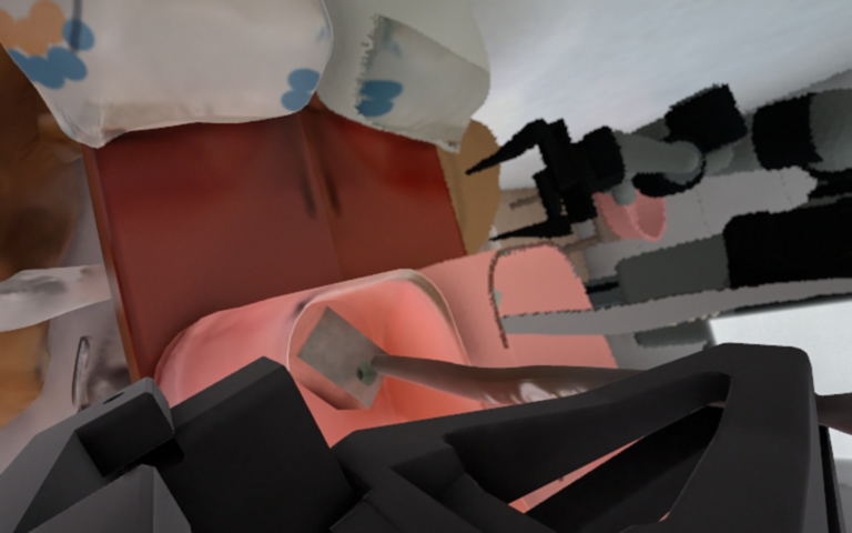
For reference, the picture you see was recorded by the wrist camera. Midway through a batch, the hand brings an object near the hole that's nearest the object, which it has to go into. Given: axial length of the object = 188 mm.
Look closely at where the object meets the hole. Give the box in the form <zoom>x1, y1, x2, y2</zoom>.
<zoom>340, 300, 460, 420</zoom>
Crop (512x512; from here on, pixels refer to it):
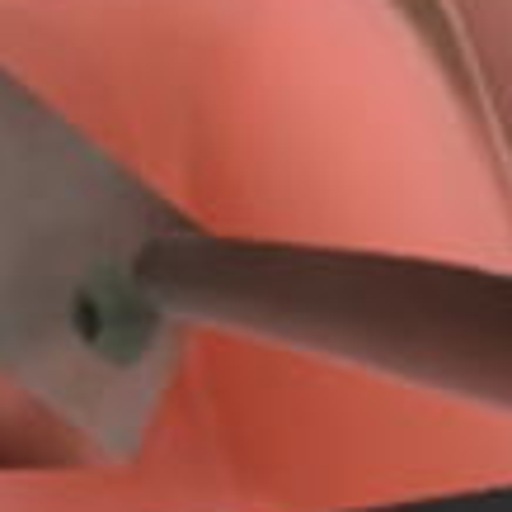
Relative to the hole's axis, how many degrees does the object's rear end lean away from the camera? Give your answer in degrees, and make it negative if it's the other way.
-10
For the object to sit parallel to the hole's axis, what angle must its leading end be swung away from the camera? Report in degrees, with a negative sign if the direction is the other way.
-10
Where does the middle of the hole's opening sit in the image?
(116, 312)
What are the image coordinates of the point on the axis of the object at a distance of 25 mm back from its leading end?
(289, 295)
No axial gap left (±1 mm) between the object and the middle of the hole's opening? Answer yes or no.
No
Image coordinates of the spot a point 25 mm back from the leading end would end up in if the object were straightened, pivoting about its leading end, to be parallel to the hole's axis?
(324, 251)
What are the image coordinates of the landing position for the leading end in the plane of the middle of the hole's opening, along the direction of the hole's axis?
(129, 278)
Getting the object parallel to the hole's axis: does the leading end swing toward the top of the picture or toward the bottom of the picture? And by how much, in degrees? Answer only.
8° down
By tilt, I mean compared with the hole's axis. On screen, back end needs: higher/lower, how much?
Higher, 8°
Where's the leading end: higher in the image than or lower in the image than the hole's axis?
Higher
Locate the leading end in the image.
(167, 272)
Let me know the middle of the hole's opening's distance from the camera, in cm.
21.7 cm
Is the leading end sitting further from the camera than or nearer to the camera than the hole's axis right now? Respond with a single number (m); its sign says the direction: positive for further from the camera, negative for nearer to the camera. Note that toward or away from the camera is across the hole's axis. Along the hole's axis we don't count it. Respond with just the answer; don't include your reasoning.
0.0020
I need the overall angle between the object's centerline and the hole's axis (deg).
13
